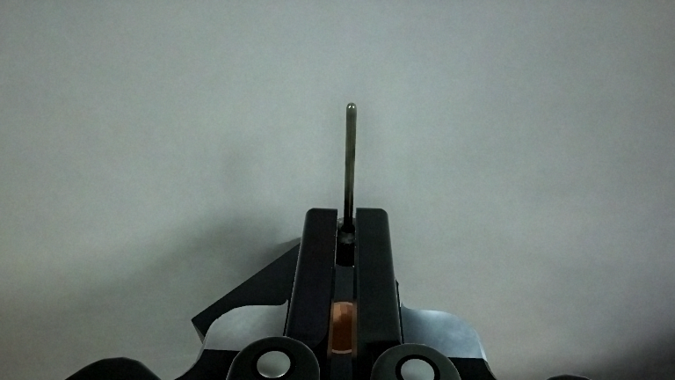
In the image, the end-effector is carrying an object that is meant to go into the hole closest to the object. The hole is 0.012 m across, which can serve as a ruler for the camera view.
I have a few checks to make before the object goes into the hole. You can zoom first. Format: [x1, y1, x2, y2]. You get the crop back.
[210, 130, 460, 380]
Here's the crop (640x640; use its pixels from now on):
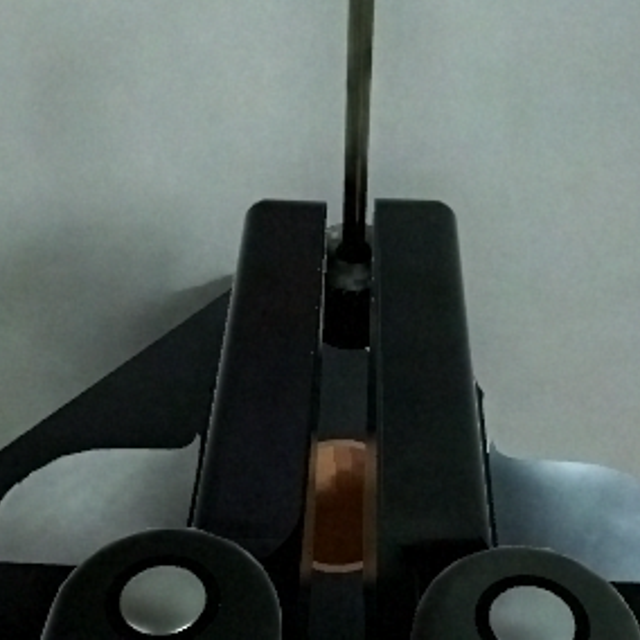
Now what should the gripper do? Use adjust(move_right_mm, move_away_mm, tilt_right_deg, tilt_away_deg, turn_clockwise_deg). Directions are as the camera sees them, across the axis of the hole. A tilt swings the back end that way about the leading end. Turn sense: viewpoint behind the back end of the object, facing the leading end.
adjust(-2.3, -7.9, -3, -2, 0)
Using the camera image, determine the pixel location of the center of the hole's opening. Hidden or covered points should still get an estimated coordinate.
(338, 503)
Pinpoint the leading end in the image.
(351, 317)
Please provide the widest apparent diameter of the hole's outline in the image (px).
134 px
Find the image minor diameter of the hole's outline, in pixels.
119 px
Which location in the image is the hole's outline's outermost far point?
(335, 445)
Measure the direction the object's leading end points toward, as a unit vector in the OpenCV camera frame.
[-0.01, 0.73, 0.68]
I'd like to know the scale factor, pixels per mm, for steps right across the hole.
11.1
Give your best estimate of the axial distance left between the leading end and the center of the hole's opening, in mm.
16.7 mm
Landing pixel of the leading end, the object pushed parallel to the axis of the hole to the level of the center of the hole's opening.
(357, 427)
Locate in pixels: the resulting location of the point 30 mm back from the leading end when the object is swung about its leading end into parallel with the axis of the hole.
(335, 47)
